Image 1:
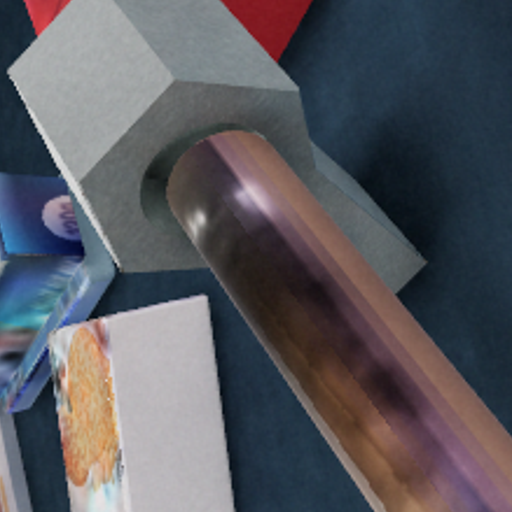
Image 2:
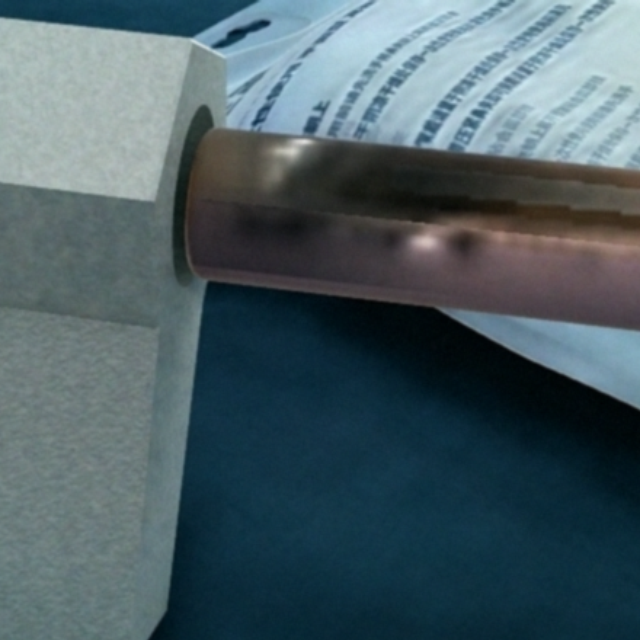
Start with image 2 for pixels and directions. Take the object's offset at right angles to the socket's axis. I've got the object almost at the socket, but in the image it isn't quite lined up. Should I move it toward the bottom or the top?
top

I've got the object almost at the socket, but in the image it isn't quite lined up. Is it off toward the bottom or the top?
bottom

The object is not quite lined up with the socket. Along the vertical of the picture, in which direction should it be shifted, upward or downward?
Upward

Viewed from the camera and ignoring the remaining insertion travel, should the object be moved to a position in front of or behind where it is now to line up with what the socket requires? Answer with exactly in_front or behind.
in_front

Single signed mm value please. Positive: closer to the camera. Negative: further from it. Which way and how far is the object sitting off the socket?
-2.4

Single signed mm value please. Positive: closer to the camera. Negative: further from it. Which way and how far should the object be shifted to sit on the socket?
2.4
